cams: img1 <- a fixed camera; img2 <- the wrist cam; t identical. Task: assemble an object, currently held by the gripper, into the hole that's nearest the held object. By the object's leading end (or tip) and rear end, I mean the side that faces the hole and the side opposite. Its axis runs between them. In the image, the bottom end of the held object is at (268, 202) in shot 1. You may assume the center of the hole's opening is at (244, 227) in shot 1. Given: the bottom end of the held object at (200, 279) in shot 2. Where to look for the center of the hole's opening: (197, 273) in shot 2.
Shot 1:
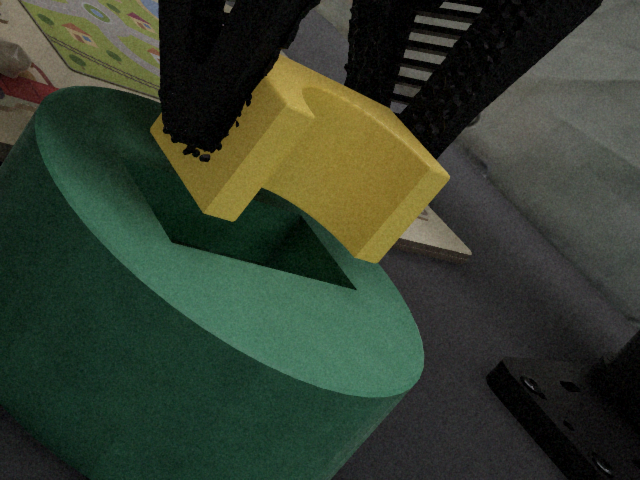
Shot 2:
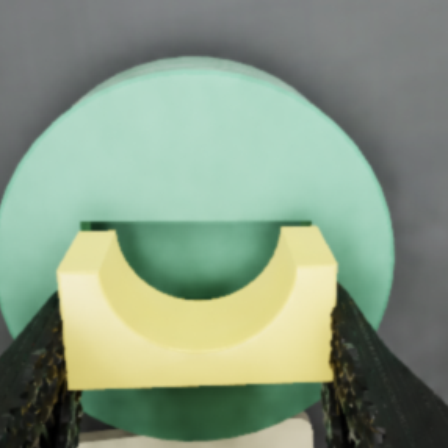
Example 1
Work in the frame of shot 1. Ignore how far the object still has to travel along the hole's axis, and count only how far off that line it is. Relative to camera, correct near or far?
Far
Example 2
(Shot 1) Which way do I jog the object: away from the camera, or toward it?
away
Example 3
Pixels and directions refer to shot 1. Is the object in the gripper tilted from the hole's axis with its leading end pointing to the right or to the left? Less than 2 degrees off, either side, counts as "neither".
neither
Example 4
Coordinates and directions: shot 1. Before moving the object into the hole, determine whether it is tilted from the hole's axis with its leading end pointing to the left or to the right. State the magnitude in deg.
Left, 1.2 degrees
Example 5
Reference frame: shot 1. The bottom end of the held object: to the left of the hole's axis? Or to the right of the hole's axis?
Right
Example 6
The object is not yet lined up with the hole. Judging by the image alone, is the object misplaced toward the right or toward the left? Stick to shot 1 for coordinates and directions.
Toward the right
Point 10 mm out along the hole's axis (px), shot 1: (269, 194)
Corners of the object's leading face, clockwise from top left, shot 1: (147, 131), (319, 192), (375, 265), (201, 214)
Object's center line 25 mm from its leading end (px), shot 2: (200, 322)
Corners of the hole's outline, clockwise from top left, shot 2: (80, 221), (311, 220), (306, 322), (86, 325)
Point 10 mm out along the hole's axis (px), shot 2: (197, 288)
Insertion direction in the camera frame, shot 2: [-0.06, -0.32, 0.95]
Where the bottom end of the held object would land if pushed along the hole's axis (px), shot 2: (199, 266)
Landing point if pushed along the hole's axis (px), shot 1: (246, 231)
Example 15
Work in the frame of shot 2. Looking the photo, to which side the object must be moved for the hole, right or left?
Left
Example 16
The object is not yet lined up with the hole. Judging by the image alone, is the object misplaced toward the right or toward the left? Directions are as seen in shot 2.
Toward the right
